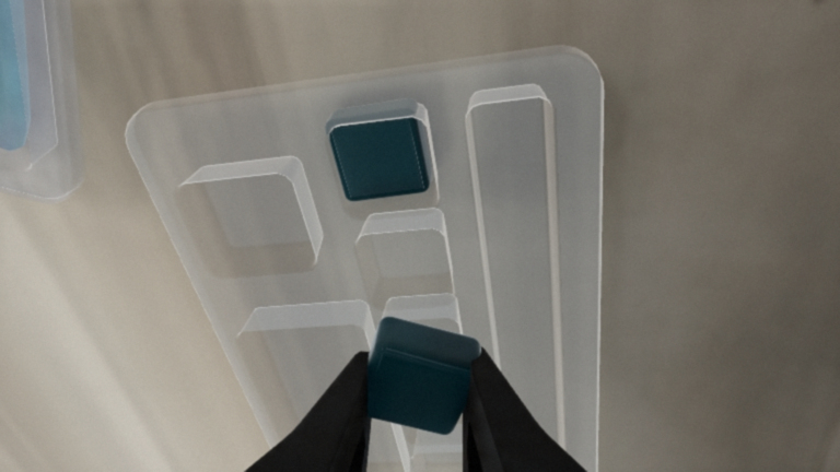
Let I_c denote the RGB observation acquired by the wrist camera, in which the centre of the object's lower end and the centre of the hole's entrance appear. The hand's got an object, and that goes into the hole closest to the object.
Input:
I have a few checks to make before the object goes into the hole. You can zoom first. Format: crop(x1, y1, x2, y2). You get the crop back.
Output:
crop(300, 160, 550, 410)
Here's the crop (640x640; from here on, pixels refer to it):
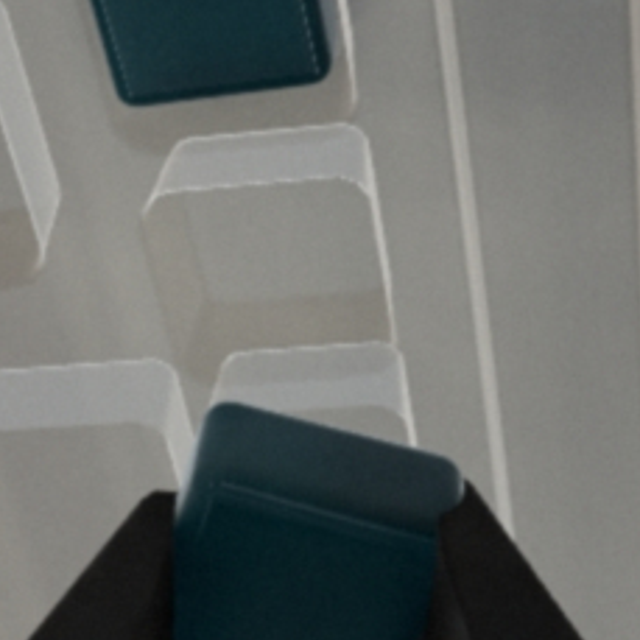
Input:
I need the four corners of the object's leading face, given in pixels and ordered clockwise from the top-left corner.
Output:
[212, 384], [468, 449], [388, 619], [155, 562]
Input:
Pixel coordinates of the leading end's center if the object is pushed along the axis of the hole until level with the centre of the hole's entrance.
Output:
[329, 292]
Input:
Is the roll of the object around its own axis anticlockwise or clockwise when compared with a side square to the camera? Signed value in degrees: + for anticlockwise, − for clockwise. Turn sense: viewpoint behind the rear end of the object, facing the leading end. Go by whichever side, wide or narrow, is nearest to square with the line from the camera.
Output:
-11.9
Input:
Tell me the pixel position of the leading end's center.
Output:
[305, 508]
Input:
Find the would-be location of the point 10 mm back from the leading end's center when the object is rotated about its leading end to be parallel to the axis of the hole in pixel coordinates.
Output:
[294, 607]
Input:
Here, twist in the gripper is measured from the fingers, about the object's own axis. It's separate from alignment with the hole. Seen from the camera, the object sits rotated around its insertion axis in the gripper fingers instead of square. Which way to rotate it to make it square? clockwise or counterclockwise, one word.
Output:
counterclockwise
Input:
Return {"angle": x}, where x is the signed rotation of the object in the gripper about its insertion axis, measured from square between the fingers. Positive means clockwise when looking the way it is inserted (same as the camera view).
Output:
{"angle": 13.7}
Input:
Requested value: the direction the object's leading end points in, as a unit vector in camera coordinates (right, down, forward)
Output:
[0.06, -0.54, 0.84]
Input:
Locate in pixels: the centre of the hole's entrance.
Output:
[270, 287]
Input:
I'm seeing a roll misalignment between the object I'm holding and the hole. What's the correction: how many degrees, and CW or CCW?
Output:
24.6° CCW
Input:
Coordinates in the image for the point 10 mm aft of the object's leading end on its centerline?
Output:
[296, 606]
